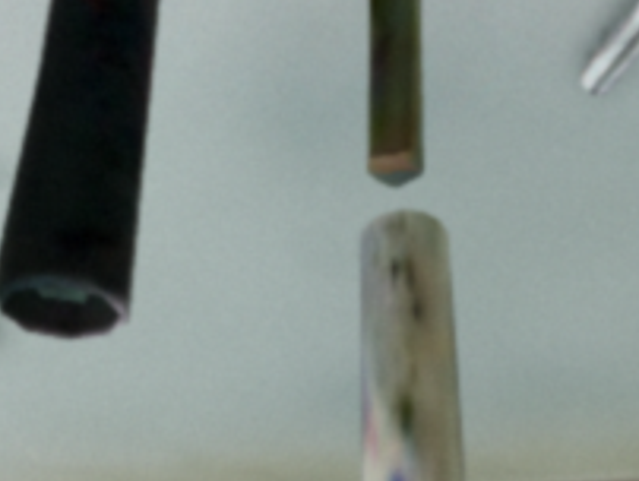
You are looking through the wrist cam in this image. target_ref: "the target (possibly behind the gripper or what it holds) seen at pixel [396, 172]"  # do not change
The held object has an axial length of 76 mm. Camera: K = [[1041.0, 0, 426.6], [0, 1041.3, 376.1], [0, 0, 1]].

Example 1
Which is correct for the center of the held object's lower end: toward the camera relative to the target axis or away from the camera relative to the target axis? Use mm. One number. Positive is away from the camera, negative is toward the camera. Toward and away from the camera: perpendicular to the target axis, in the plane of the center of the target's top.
0

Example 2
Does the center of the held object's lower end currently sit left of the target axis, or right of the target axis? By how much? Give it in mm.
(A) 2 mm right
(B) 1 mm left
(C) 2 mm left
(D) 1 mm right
D

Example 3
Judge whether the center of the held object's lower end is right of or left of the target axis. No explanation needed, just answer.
Right

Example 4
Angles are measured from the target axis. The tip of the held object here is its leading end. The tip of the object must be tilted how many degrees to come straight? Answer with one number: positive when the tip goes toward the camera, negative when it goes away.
+10°

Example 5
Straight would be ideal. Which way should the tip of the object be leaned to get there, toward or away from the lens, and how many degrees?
Toward the lens, 10°
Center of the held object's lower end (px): (404, 241)
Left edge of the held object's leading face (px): (360, 242)
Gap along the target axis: 12 mm
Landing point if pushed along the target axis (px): (401, 170)
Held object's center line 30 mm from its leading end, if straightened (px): (412, 442)
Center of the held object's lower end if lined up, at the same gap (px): (398, 242)
